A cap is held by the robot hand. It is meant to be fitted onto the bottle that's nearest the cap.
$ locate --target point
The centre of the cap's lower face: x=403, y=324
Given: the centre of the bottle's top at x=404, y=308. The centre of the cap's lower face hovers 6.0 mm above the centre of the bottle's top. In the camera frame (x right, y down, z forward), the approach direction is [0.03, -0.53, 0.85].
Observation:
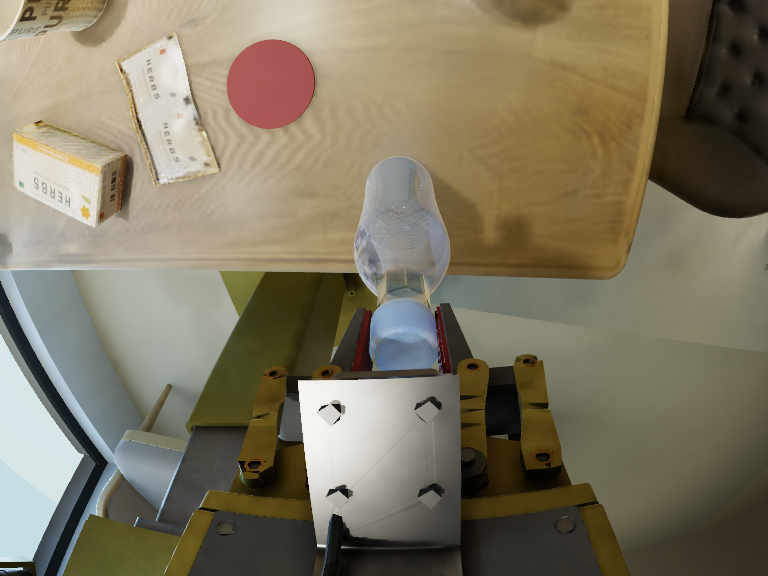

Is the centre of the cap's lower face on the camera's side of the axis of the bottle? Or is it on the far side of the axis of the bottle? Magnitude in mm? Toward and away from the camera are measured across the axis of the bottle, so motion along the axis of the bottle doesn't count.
5 mm to the far side

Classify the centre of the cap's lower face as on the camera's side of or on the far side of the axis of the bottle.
far side

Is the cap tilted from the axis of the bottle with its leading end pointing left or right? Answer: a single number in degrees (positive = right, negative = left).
0
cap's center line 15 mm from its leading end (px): x=403, y=344
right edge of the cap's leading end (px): x=435, y=323
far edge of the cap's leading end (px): x=403, y=348
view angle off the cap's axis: 38°
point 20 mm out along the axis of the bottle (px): x=404, y=333
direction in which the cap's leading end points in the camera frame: [0.02, -0.54, 0.84]
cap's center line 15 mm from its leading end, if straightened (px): x=403, y=343
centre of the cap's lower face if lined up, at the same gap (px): x=404, y=315
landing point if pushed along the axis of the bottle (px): x=403, y=316
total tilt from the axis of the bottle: 1°
